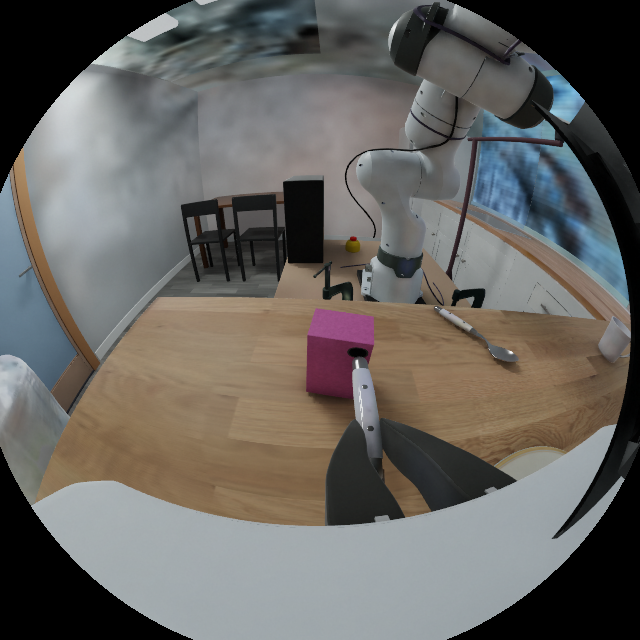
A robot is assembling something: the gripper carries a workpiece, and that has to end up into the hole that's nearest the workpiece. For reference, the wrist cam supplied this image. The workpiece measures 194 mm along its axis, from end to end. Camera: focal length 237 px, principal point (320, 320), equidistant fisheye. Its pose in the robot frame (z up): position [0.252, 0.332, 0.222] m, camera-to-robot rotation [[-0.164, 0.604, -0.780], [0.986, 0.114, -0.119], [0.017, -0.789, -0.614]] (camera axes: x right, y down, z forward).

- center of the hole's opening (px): (357, 352)
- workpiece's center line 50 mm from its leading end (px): (366, 410)
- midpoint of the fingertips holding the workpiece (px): (368, 431)
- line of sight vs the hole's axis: 45°
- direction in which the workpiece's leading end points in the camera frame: [0.01, -0.59, 0.81]
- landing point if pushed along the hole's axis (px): (359, 348)
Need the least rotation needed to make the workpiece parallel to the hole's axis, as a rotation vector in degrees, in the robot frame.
[0, 2, -9]
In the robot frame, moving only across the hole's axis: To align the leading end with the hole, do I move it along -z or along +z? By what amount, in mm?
-z, 5.1 mm
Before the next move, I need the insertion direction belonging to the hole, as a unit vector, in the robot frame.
[-1.00, 0.00, 0.00]
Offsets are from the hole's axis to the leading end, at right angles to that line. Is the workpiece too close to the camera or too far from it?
Too close
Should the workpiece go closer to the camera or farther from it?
Farther
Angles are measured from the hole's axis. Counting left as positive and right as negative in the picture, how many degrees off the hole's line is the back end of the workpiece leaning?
-9°
